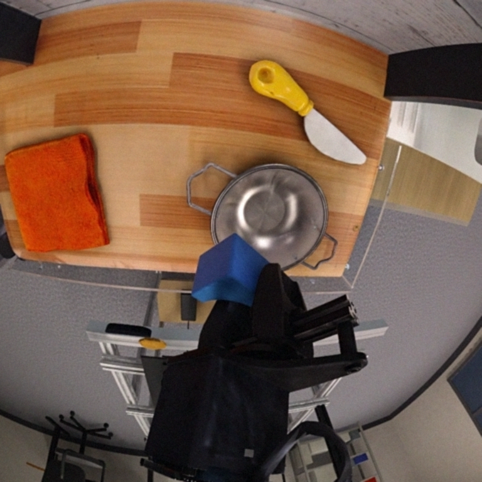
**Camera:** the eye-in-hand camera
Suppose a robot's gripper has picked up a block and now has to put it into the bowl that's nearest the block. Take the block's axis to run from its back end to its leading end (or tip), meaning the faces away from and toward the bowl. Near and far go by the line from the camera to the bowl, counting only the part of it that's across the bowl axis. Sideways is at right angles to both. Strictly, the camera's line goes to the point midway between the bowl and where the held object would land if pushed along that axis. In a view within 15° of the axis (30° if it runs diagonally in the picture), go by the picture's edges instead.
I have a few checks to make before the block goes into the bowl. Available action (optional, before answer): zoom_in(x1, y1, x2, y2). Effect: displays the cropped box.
zoom_in(90, 100, 370, 380)
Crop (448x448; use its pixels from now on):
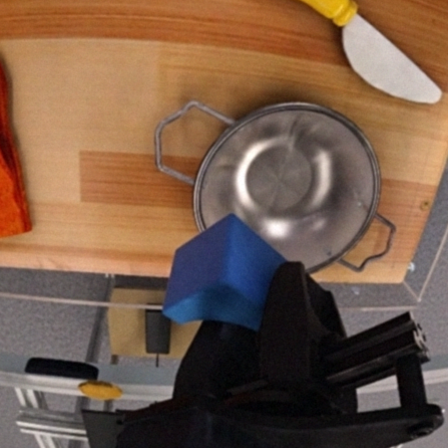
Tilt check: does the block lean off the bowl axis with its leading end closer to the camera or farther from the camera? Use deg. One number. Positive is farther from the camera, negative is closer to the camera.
-9
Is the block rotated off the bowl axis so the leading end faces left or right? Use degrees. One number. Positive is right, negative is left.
15
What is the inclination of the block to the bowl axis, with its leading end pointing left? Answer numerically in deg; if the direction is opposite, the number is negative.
-15
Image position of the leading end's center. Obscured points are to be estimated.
(255, 273)
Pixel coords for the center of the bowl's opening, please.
(292, 200)
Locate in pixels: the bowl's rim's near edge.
(259, 117)
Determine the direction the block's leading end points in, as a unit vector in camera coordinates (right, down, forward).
[0.05, -0.67, 0.74]
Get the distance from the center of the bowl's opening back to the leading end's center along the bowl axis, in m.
0.046
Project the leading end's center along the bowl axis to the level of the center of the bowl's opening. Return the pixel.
(240, 220)
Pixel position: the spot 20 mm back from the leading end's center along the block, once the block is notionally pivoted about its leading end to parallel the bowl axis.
(264, 306)
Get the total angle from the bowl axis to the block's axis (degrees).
17
